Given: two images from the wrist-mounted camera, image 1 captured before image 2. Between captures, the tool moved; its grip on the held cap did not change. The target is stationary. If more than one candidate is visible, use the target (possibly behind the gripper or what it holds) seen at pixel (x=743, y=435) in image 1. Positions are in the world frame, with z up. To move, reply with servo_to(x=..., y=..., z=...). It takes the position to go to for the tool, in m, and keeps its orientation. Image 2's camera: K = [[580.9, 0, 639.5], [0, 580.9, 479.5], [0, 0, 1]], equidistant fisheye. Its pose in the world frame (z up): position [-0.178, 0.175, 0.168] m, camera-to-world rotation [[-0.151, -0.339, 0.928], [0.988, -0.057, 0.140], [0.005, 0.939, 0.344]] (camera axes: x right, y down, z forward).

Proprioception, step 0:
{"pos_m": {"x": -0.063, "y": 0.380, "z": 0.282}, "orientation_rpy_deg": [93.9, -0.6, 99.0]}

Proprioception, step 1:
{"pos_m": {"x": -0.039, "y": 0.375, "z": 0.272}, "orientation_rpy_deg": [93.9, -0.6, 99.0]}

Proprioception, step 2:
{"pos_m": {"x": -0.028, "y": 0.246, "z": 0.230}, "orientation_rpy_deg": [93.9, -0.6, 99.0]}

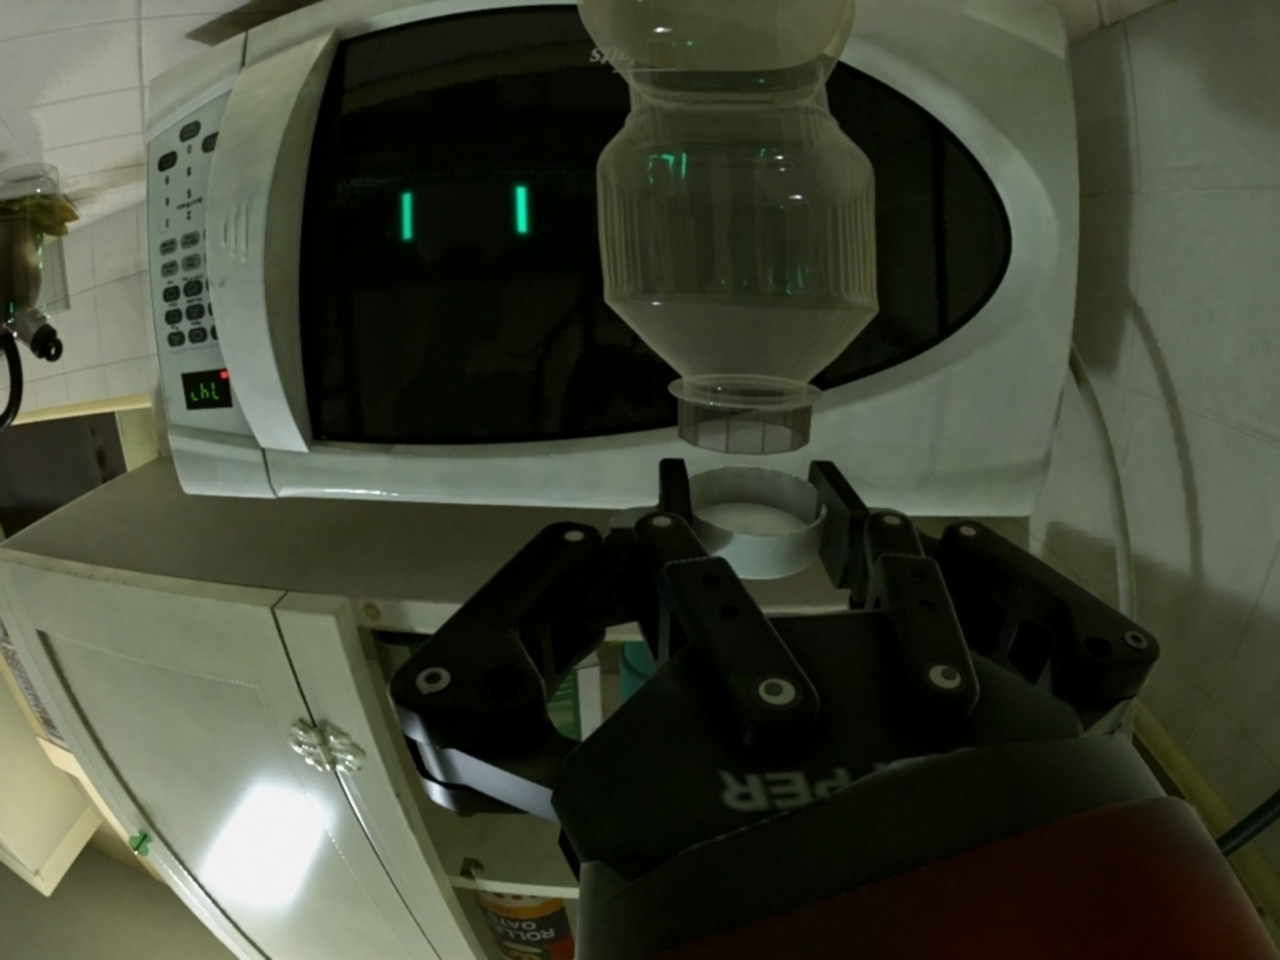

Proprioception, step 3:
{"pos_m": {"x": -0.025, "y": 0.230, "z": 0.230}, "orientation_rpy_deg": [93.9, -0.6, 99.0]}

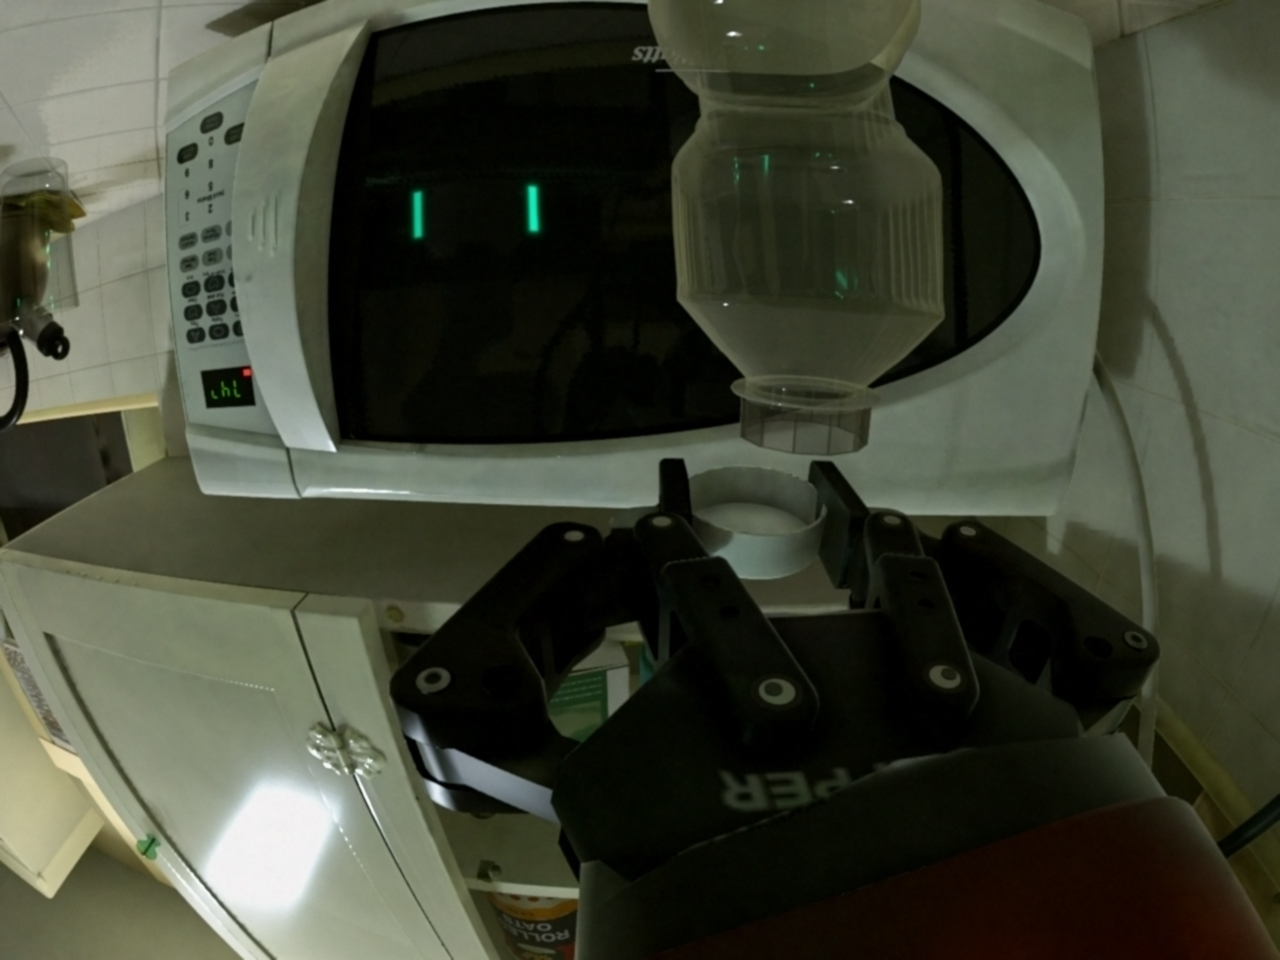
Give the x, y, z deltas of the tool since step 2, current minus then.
{"x": 0.003, "y": -0.016, "z": 0.000}
